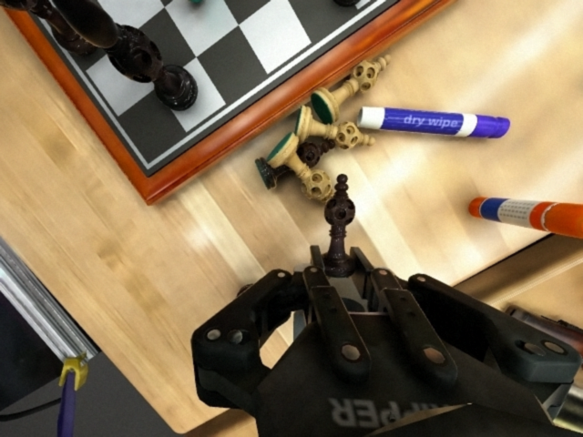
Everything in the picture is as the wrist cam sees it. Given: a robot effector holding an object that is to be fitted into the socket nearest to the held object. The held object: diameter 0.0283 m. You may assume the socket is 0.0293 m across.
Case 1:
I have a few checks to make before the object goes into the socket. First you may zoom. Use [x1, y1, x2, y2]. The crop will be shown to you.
[210, 150, 460, 400]
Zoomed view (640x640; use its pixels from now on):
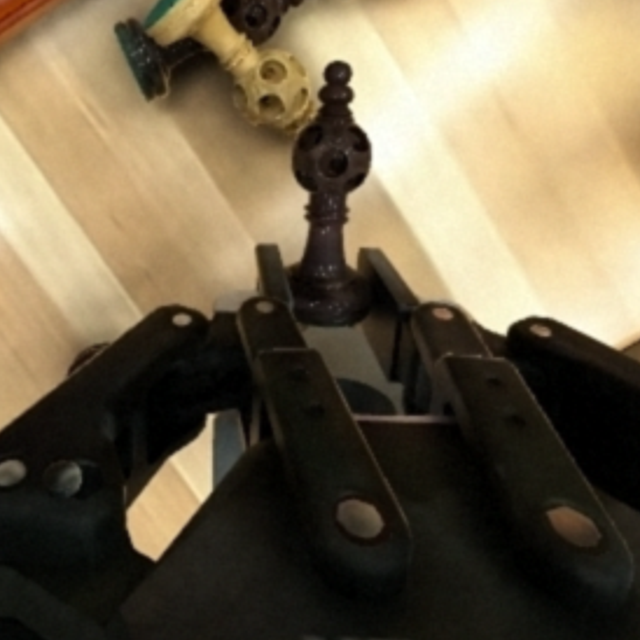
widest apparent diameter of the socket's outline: 109 px
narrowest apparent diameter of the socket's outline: 58 px
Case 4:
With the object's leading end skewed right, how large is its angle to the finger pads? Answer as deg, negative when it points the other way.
+1
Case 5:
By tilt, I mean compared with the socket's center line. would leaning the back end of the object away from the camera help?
yes
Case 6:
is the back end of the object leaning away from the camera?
no
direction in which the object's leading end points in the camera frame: [-0.01, 0.98, 0.21]
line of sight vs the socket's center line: 58°
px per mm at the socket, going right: 3.7
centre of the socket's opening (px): (341, 404)
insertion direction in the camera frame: [0.00, 0.99, 0.17]
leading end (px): (320, 305)
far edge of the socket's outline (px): (341, 377)
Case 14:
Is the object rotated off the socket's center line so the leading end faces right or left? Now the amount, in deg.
left, 1°
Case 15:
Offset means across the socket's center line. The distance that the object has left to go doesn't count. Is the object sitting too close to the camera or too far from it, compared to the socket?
Too far
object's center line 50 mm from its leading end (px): (330, 133)
